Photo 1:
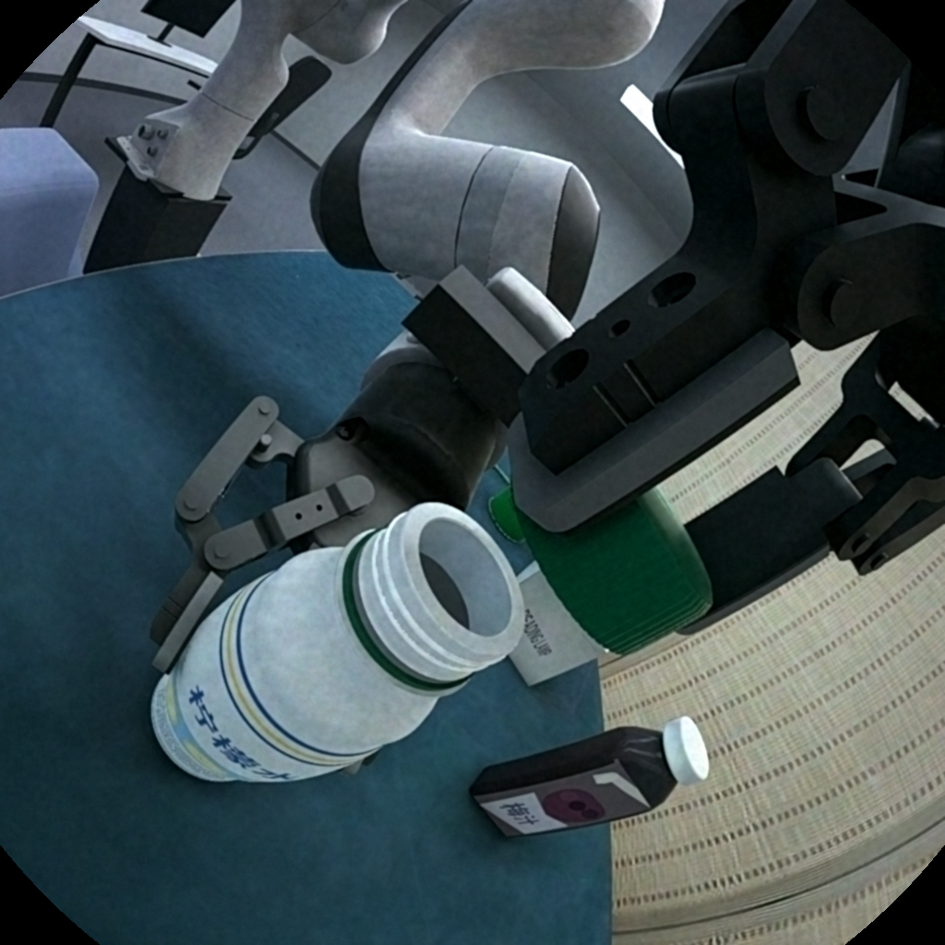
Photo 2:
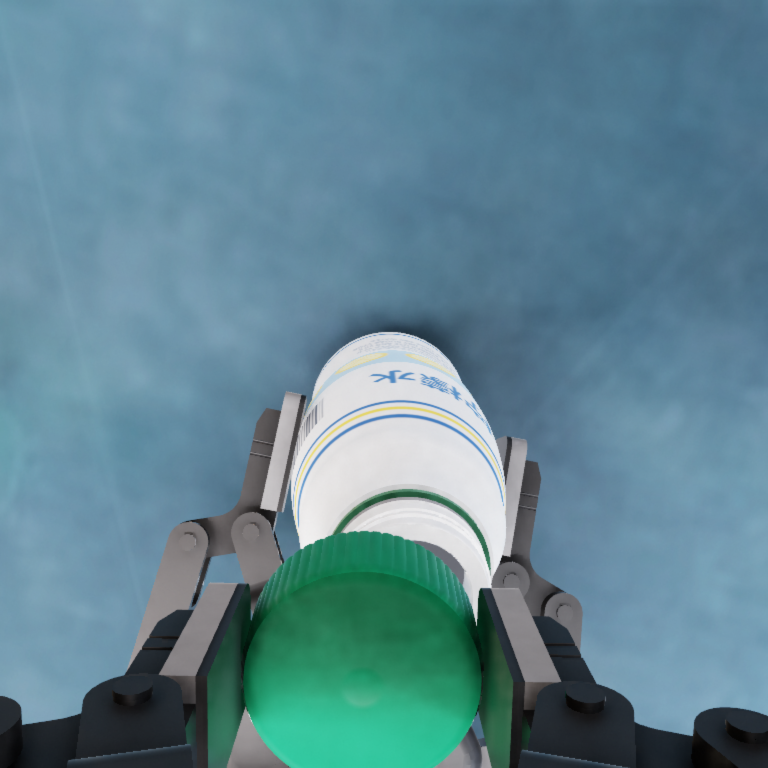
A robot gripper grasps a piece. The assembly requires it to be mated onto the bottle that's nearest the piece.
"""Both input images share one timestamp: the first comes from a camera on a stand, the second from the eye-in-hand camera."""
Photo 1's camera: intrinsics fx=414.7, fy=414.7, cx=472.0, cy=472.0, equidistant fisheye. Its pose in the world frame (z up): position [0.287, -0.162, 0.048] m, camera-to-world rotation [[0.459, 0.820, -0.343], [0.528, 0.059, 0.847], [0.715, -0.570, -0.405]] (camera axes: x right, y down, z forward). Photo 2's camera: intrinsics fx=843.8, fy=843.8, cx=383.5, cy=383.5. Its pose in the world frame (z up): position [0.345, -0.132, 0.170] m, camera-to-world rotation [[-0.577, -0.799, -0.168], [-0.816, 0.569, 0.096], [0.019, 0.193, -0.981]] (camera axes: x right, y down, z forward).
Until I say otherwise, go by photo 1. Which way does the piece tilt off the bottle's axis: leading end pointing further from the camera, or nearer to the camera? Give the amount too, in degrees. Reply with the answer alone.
0°
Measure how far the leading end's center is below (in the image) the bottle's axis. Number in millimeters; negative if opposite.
8
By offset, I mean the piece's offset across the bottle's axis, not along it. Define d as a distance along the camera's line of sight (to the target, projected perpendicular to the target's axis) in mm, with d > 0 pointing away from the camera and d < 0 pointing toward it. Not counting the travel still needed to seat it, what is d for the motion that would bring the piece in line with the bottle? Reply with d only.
-6
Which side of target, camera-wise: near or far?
Far.
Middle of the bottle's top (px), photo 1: [470, 574]
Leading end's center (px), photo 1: [582, 553]
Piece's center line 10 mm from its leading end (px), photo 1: [627, 524]
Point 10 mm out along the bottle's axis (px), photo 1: [509, 549]
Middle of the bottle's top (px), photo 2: [410, 599]
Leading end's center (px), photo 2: [363, 636]
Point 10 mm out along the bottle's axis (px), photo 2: [412, 621]
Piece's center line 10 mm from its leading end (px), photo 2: [363, 663]
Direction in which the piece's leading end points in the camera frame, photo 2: [-0.01, -0.19, 0.98]
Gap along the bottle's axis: 20 mm
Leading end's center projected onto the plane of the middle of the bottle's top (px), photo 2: [364, 590]
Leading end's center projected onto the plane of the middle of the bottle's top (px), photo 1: [504, 599]
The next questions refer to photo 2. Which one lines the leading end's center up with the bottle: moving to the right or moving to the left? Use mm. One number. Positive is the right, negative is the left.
10
